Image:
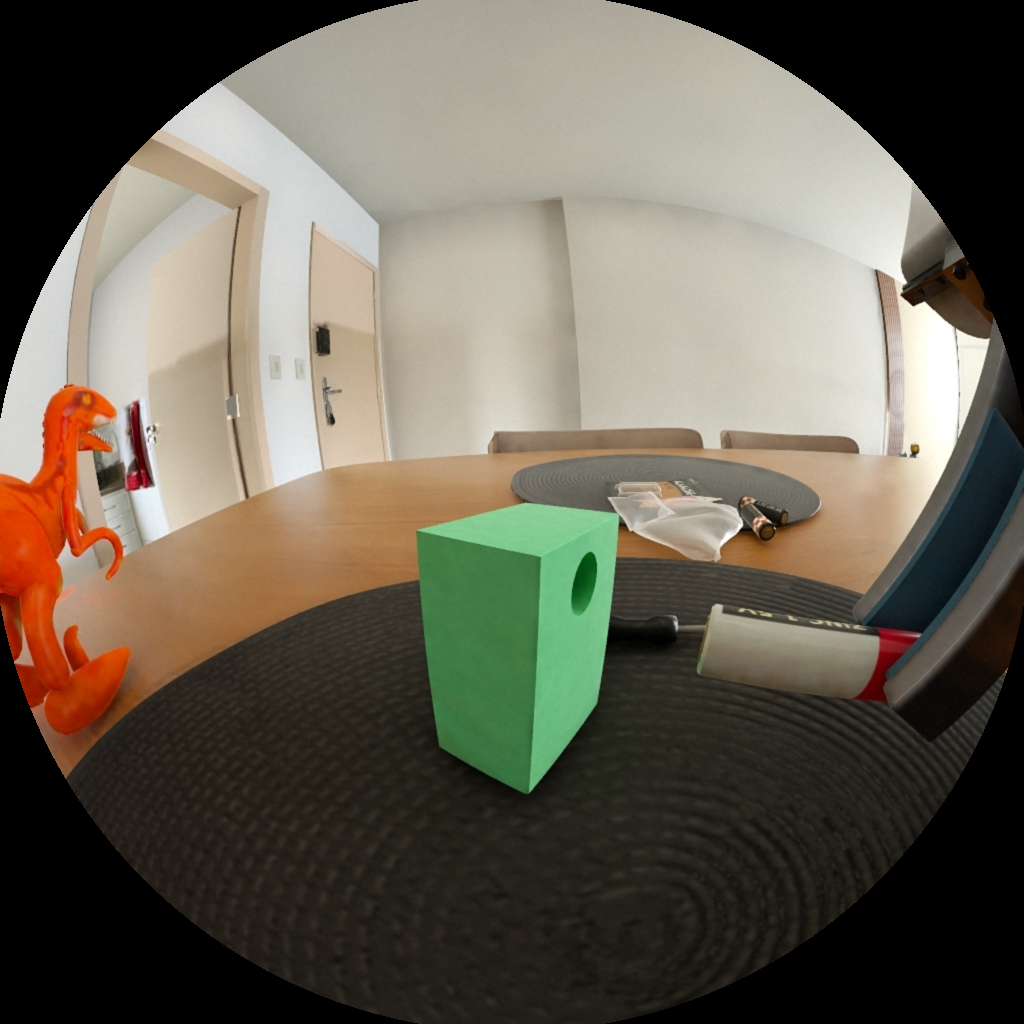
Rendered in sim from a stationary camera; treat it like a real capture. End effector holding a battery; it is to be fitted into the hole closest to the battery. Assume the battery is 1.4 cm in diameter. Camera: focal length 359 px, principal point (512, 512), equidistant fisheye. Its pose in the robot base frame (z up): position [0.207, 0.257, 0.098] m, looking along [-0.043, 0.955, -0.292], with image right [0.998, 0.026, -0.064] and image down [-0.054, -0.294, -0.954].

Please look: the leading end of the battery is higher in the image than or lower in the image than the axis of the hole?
lower

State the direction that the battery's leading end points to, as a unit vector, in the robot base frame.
[-0.85, 0.53, 0.01]

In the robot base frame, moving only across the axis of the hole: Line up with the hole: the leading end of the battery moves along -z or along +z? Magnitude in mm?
+z, 3.4 mm

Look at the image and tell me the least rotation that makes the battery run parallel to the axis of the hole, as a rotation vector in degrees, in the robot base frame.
[0, 0, 0]

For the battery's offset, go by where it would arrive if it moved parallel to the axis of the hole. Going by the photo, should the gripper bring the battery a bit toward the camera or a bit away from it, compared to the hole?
A bit away from the camera, 3.2 mm.

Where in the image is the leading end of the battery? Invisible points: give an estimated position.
(703, 638)

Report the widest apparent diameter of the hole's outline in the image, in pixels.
66 px

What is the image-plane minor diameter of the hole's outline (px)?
22 px

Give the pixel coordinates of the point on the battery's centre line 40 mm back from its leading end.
(880, 665)

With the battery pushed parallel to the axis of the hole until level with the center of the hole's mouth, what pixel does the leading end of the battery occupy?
(573, 610)

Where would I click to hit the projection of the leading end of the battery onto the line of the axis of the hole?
(709, 608)

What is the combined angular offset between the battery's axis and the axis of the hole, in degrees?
1 degree
